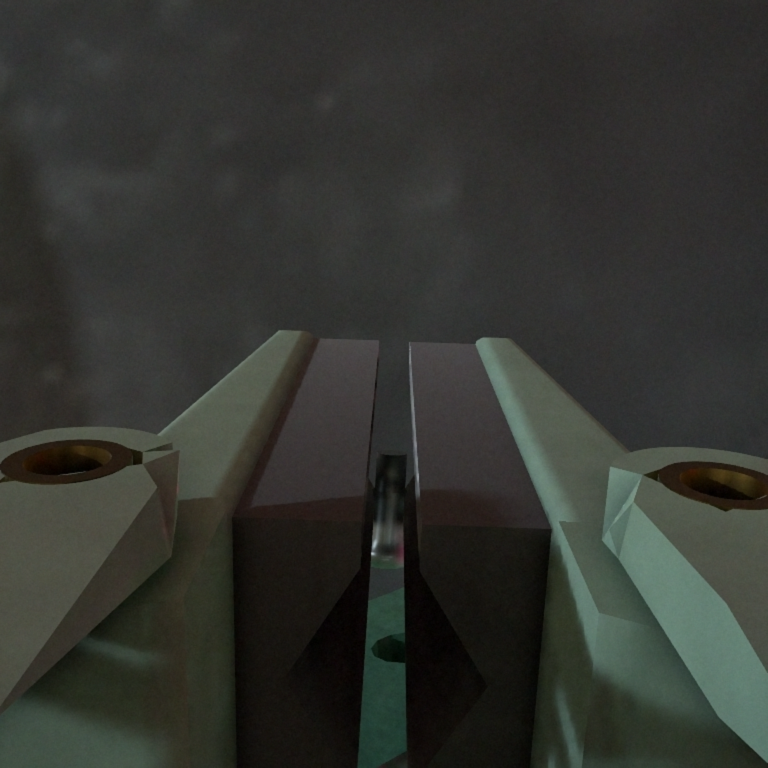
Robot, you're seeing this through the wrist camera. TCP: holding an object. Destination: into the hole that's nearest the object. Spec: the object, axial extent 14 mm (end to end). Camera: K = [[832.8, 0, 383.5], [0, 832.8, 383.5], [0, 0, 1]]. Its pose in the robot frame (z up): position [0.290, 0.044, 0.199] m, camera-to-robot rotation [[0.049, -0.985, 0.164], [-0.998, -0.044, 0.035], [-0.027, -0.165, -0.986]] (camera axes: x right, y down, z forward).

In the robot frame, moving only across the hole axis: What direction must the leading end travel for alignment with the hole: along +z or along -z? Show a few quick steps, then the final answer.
Move right ≈ 1.6 mm, along [0.13, -0.99, -0.02]
Move farther from the camera ≈ -1.6 mm, along [0.28, 0.06, -0.96]
z: 1.6 × -0.02 + -1.6 × -0.96 = 1.5 mm
Final answer: +z

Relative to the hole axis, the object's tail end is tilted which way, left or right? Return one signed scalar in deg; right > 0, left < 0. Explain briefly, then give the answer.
Leading end at (385, 564)
10 mm back along its center line: (390, 481)
If it were straight, that would be at (379, 482)
The difference has a component of 11.0 px right
At about 8.45 px/mm, that's 11.0 / 8.45 = 1.3 mm
Its tail end leans asin(1.3 / 10) = 7° that way, so its leading end points left
Final answer: +7

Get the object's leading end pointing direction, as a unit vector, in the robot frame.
[-0.97, 0.01, -0.25]

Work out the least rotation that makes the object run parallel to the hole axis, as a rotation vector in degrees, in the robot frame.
[-2, -2, 7]

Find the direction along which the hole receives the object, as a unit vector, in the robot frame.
[-0.95, -0.12, -0.28]

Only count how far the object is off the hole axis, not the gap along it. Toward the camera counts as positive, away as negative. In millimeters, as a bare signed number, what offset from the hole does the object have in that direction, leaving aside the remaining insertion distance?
-1.6
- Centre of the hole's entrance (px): (406, 646)
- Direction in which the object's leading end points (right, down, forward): [-0.05, 0.99, 0.09]
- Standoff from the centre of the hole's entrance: 9.8 mm
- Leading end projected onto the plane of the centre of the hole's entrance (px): (392, 642)
